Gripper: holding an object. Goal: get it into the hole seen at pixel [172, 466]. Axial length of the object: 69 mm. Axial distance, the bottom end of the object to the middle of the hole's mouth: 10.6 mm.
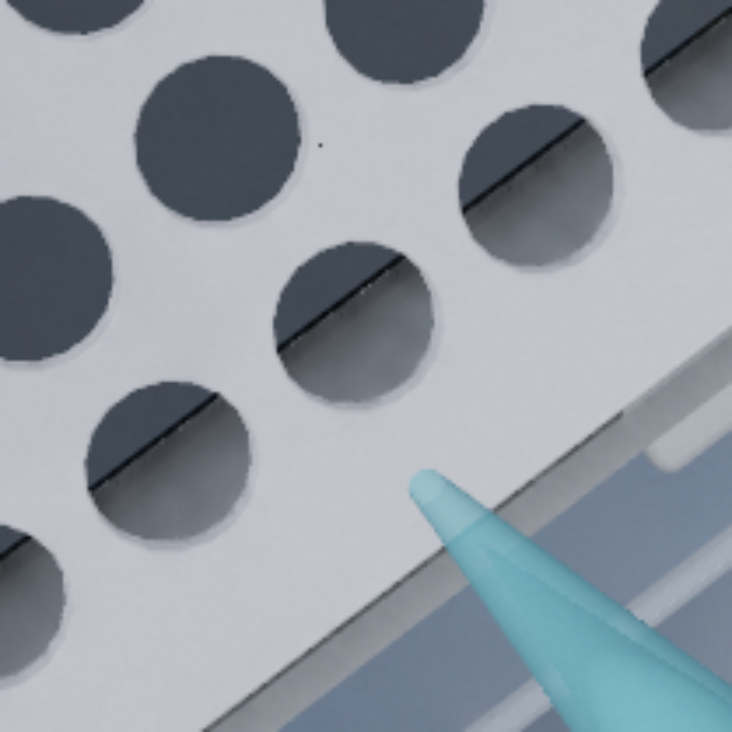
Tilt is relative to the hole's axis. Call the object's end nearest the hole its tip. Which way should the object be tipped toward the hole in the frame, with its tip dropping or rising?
dropping

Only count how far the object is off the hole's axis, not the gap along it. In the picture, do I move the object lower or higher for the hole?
Move it lower in the picture.

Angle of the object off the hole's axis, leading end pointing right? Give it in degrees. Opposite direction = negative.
-7

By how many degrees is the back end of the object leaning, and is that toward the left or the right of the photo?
7°, toward the right.
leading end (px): (425, 486)
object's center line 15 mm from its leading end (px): (545, 607)
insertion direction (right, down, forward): [-0.28, -0.16, 0.95]
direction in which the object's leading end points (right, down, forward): [-0.40, -0.28, 0.87]
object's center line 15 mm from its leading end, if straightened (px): (500, 561)
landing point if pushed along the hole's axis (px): (379, 439)
